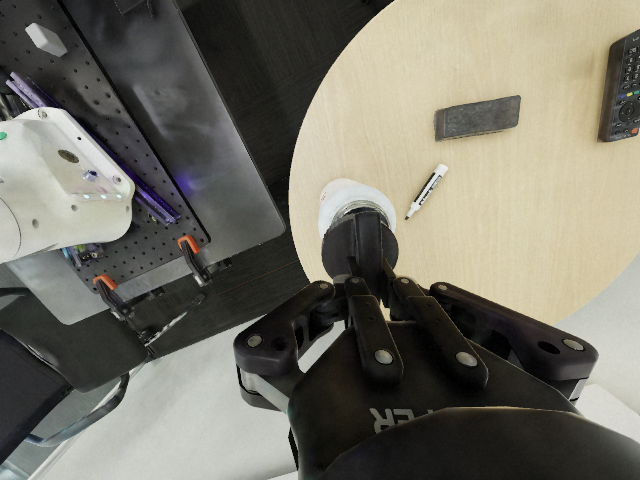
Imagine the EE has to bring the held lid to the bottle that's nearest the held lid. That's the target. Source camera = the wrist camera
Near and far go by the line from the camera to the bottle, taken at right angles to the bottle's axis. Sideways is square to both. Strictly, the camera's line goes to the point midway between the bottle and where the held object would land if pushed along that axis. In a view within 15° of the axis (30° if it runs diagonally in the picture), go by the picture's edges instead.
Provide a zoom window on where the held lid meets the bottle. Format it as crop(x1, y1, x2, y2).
crop(320, 170, 450, 300)
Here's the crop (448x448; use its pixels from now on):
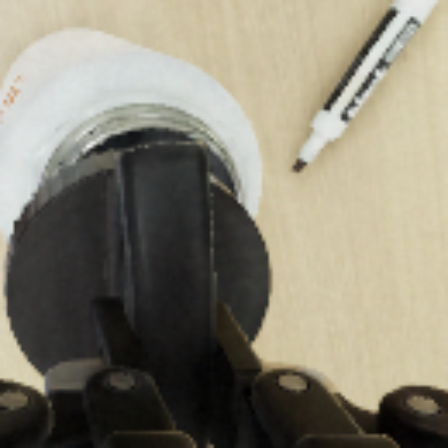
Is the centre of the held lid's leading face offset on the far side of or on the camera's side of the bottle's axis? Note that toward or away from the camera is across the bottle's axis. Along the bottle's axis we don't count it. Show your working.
Leading end at [125, 264], bottle at [146, 219]
Gap along the axis ≈ 12.5 mm
Pushed straight on, it lands at [118, 250]
Its miss has a component of 14.5 px away from the camera
Scale that way ≈ 3.19 px/mm
Offset = 14.5 / 3.19 = 4.5 mm
So: far side
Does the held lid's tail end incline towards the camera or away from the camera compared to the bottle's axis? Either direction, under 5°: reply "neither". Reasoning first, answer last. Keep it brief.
If it were straight, the held lid would be seen about 22° from end-on
It's seen about 22° from end-on
Its tail end leans 22 - 22 = 0°
So: neither
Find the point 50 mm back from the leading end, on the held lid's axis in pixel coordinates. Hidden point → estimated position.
[159, 346]
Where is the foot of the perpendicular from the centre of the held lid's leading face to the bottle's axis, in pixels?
[154, 232]
